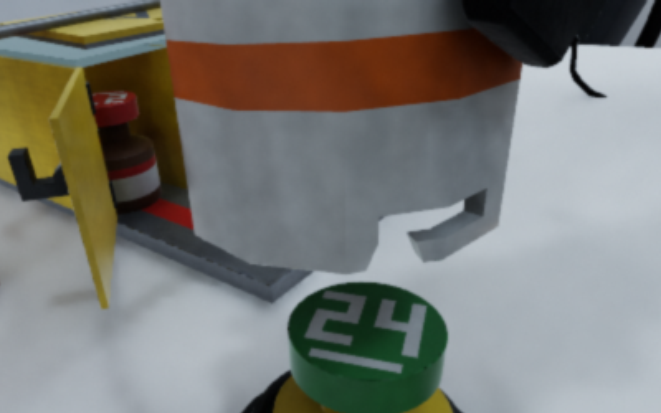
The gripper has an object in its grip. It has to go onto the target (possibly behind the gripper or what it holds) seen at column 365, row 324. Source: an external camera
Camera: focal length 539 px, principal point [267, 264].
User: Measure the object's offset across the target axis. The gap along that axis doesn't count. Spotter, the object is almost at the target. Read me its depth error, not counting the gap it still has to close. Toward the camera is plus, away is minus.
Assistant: -13.5 mm
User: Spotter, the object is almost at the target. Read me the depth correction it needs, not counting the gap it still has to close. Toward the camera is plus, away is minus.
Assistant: +13.5 mm
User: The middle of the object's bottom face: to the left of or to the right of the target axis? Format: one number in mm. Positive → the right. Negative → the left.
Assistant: -6.3
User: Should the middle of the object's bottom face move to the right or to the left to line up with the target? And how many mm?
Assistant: 6.3 mm right
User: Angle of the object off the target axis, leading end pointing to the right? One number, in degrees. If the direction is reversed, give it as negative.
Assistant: 1
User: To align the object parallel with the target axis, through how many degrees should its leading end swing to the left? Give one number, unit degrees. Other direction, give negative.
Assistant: 1
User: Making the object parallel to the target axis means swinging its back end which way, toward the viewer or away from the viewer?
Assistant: Toward
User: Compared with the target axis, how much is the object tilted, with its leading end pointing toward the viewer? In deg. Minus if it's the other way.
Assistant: 3
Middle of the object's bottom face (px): [339, 199]
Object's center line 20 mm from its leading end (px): [338, 102]
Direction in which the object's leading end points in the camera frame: [0.07, 0.88, 0.48]
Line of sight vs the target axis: 52°
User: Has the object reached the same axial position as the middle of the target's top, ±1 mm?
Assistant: No
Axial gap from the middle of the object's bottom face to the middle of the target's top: 22.5 mm
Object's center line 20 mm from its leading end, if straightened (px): [340, 104]
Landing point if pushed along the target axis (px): [338, 287]
